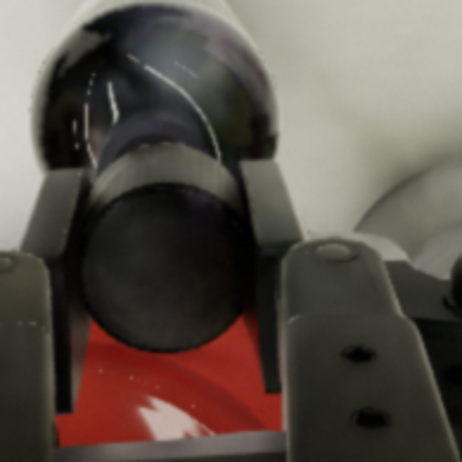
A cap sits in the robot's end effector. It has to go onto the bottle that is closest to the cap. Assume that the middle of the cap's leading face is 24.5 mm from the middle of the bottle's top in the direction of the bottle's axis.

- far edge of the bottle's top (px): (154, 230)
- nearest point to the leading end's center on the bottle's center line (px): (153, 220)
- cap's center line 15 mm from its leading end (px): (166, 255)
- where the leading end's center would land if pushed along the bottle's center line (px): (164, 175)

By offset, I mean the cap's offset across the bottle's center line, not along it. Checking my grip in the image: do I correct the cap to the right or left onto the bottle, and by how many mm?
Left, 2.0 mm
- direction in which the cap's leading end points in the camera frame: [-0.03, -0.14, 0.99]
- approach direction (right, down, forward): [-0.03, -0.16, 0.99]
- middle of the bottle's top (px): (154, 175)

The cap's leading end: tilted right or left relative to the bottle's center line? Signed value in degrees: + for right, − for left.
-0.1

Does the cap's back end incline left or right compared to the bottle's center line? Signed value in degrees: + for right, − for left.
0.1
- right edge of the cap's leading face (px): (247, 220)
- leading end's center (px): (165, 221)
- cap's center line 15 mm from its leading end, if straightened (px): (166, 257)
